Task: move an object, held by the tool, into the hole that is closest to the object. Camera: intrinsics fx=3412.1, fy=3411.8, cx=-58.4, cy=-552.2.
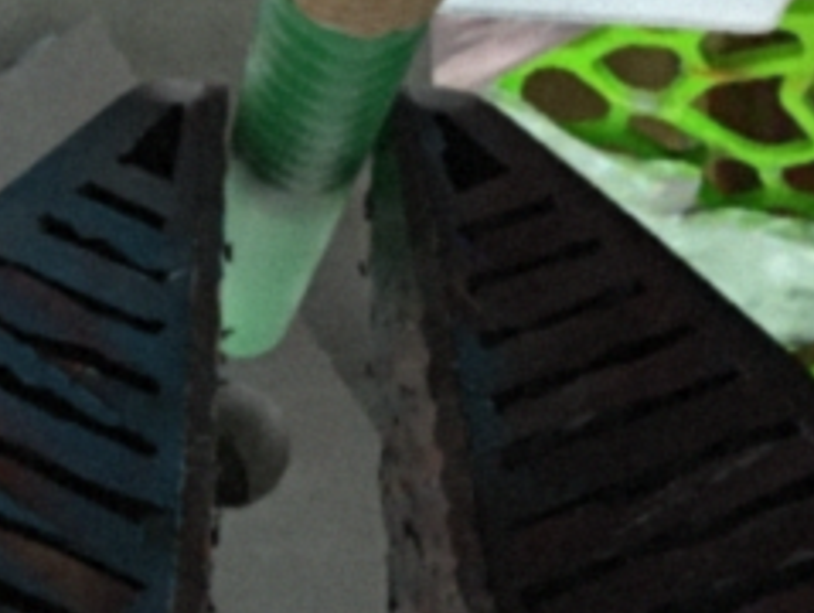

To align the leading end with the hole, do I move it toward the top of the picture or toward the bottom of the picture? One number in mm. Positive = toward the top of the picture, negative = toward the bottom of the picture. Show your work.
Leading end at [242, 308], hole at [229, 443]
Gap along the axis ≈ 4.9 mm
Pushed straight in, it lands at [233, 320]
Its miss has a component of 123.1 px toward the top of the picture
Scale that way ≈ 15.45 px/mm
Offset = 123.1 / 15.45 = 8.0 mm
=> -8.0
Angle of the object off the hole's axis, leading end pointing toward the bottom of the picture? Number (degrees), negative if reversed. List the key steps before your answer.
Leading end at [242, 308]
50 mm back along its center line: [278, 195]
If it were straight, that would be at [359, 144]
The difference has a component of 50.7 px toward the bottom of the picture
At about 19.26 px/mm, that's 50.7 / 19.26 = 2.6 mm
Its tail end leans asin(2.6 / 50) = 3° that way, so its leading end points toward the top of the picture
=> -3
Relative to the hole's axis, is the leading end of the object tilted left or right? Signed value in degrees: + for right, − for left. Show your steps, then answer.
Leading end at [242, 308]
50 mm back along its center line: [278, 195]
If it were straight, that would be at [359, 144]
The difference has a component of 82.0 px left
At about 19.13 px/mm, that's 82.0 / 19.13 = 4.3 mm
Its tail end leans asin(4.3 / 50) = 5° that way, so its leading end points right
=> 5
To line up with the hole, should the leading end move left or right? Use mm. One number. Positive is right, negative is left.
-0.6
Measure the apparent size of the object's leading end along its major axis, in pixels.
100
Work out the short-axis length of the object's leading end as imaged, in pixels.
96
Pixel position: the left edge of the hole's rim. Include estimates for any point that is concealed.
[167, 443]
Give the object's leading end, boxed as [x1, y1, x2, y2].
[194, 258, 291, 358]
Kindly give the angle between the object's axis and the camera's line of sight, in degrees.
7
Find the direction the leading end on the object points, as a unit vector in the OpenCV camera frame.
[0.04, 0.35, 0.93]
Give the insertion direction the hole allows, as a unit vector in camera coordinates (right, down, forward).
[-0.04, 0.40, 0.92]
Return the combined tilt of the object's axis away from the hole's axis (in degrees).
6
